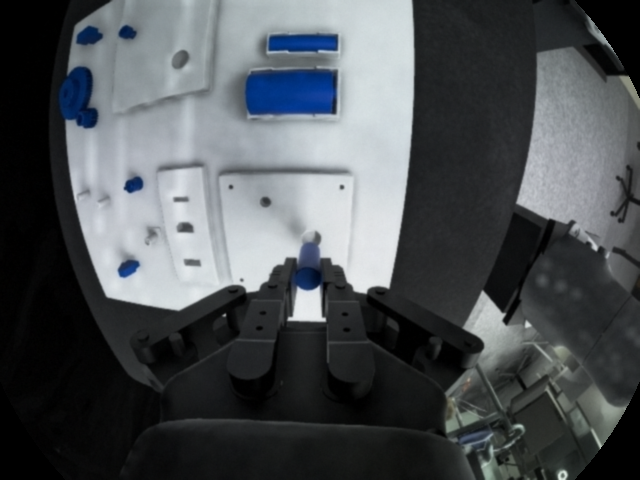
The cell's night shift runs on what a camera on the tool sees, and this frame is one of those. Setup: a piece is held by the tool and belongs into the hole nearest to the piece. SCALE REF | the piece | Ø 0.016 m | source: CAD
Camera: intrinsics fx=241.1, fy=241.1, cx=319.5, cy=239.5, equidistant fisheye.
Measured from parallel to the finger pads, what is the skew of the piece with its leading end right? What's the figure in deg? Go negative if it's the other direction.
+1
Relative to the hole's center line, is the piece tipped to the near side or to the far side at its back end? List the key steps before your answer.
Leading end at [310, 251]
30 mm back along its center line: [308, 266]
If it were straight, that would be at [309, 271]
The difference has a component of 4.6 px to the near side
At about 1.25 px/mm, that's 4.6 / 1.25 = 3.7 mm
Its back end leans asin(3.7 / 30) = 7° that way, so its leading end points to the far side
Answer: Near side
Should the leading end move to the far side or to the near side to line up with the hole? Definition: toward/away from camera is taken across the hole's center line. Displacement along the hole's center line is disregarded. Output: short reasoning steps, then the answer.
Leading end at [310, 251], hole at [311, 239]
Gap along the axis ≈ 17.1 mm
Pushed straight in, it lands at [310, 242]
Its miss has a component of 3.5 px to the far side
Scale that way ≈ 1.06 px/mm
Offset = 3.5 / 1.06 = 3.3 mm
Answer: Near side
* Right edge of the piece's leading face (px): [320, 252]
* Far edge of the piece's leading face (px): [309, 260]
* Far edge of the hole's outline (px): [310, 248]
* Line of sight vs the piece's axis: 20°
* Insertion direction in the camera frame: [-0.01, -0.41, 0.91]
